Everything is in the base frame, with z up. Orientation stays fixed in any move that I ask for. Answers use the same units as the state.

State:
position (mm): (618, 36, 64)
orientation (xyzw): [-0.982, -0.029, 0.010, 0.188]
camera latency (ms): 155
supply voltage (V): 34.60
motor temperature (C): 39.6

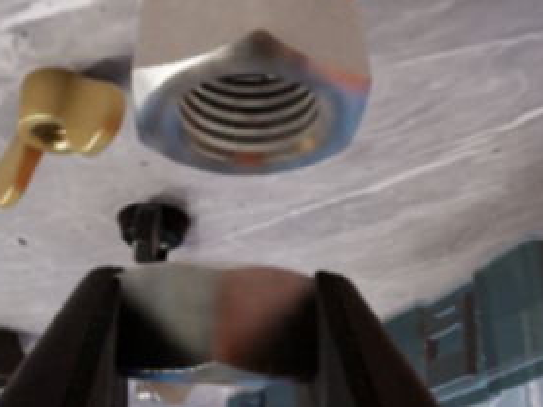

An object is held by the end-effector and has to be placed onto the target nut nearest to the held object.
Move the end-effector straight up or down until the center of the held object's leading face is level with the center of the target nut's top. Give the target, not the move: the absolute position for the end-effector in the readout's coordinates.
(618, 36, 54)
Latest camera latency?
155 ms
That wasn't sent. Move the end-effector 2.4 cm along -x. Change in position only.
(-24, 0, 0)
